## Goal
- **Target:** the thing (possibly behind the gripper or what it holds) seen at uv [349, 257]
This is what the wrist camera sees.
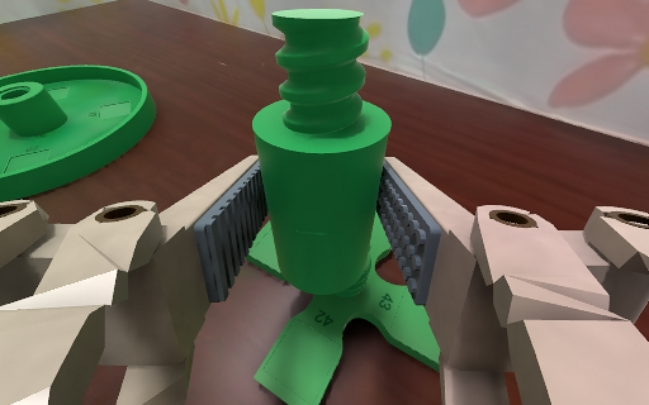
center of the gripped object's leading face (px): x=322, y=254
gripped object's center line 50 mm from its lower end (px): x=322, y=165
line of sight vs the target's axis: 29.2 degrees
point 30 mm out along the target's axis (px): x=355, y=223
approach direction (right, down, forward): [-0.02, 0.65, 0.76]
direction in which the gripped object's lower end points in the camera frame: [0.00, 0.75, 0.66]
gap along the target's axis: 11.5 mm
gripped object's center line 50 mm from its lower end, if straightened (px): x=324, y=178
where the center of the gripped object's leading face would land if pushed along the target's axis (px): x=322, y=265

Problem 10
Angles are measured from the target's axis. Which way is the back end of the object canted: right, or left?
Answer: It's canted left.

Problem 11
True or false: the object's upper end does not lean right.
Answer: true

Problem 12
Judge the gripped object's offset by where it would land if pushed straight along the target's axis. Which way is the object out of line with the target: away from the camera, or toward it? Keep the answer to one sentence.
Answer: It is out of line toward the camera.

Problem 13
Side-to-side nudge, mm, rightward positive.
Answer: 13.4 mm

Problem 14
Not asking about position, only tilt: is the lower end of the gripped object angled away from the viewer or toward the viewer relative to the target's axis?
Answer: toward

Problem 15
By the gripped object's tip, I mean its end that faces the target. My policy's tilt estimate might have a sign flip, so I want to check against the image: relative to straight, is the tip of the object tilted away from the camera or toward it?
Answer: The tip is tilted toward the camera.
